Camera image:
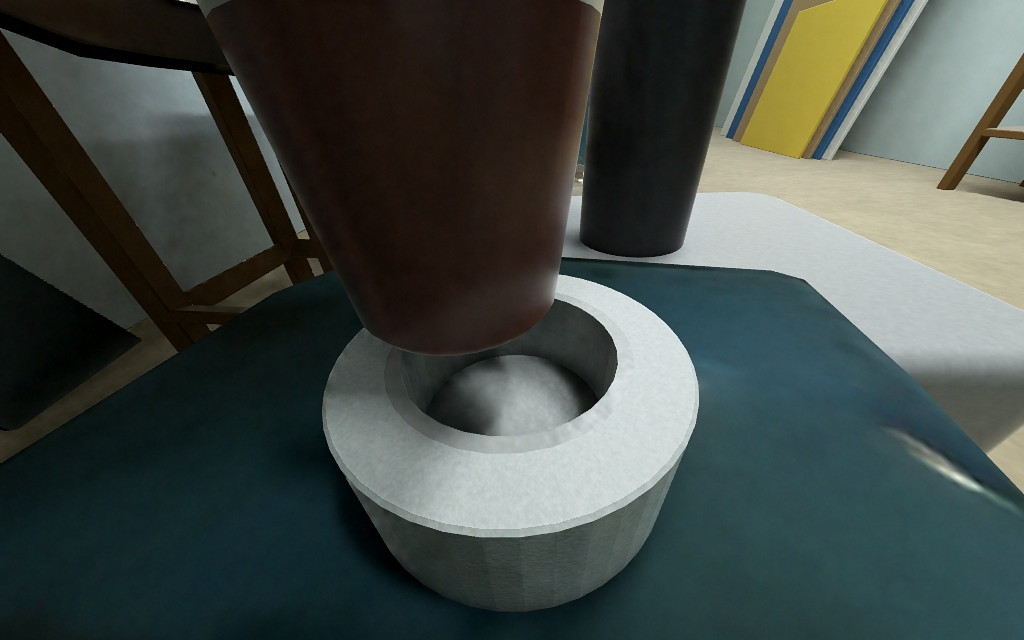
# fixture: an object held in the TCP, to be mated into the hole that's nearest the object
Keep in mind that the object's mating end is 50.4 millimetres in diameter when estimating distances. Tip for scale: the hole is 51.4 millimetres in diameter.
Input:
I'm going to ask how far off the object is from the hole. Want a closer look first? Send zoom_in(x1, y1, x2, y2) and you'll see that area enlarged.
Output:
zoom_in(310, 0, 920, 610)
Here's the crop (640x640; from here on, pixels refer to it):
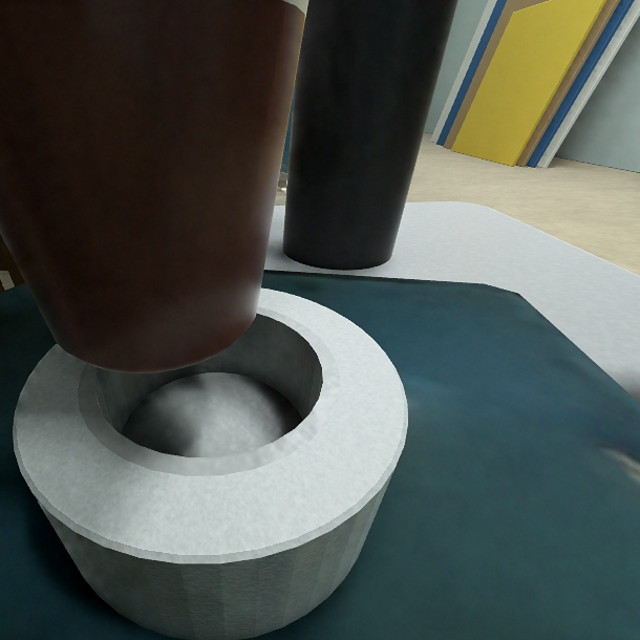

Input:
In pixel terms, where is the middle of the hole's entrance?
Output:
[208, 363]

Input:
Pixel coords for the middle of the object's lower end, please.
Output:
[158, 315]

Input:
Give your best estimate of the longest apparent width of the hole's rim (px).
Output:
228

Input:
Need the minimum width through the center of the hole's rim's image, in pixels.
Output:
148

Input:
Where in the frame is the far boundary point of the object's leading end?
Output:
[158, 277]

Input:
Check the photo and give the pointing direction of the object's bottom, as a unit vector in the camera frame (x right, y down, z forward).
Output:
[0.04, 0.83, 0.56]

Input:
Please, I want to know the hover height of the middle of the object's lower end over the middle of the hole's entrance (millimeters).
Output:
9.6

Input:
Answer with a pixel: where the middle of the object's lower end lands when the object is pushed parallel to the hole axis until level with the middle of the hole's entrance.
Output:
[163, 348]

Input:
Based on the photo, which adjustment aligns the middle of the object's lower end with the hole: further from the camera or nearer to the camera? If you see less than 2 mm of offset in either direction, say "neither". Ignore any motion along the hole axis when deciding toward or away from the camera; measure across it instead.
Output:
nearer

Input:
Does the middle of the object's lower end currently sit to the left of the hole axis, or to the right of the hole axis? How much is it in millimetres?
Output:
10.2 mm left

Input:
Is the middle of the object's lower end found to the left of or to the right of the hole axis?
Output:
left
